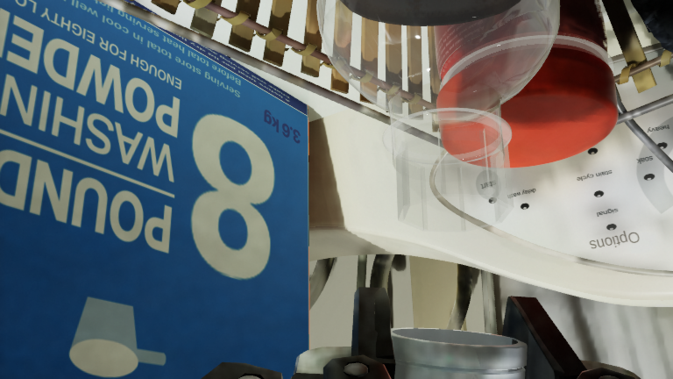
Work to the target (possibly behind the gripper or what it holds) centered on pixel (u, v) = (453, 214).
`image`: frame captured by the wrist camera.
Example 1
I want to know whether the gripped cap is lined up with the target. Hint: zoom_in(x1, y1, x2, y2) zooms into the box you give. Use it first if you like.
zoom_in(280, 79, 580, 379)
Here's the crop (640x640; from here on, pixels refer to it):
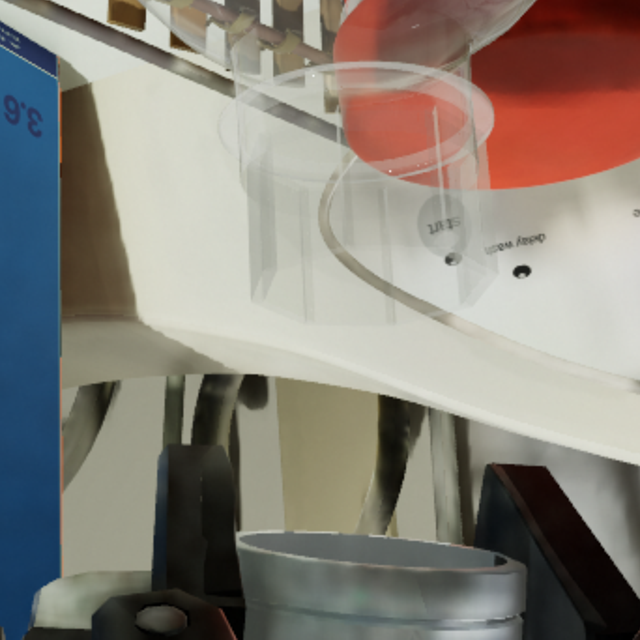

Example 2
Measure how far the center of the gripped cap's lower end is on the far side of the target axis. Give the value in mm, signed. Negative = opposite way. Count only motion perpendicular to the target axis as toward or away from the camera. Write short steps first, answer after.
Leading end at (370, 548), target at (370, 289)
Gap along the axis ≈ 27.2 mm
Pushed straight on, it lands at (354, 297)
Its miss has a component of 8.0 px away from the camera
Scale that way ≈ 3.12 px/mm
Offset = 8.0 / 3.12 = 2.6 mm
Final answer: 2.6

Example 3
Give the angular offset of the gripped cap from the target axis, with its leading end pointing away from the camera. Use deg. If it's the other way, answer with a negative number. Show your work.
If it were straight, the gripped cap would be seen about 80° from end-on
It's seen about 96° from end-on
Its tail end leans 96 - 80 = 16° away from the camera, so its leading end points towards the camera
Final answer: -16

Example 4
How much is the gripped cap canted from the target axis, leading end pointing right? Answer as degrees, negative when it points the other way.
7
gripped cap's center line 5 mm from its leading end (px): (367, 598)
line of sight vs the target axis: 70°
